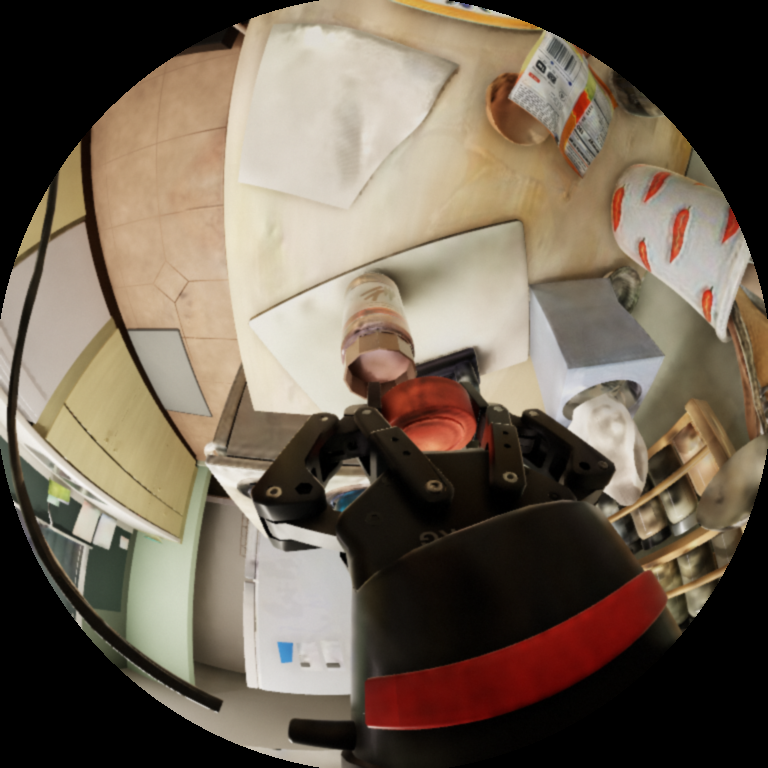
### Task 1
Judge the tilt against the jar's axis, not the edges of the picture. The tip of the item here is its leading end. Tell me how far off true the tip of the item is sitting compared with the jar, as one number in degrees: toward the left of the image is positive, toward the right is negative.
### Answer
-2°
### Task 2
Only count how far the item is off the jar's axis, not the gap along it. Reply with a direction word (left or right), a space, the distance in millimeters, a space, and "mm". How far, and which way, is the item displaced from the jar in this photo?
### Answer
right 23 mm
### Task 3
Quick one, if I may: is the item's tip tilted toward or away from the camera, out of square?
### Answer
Away
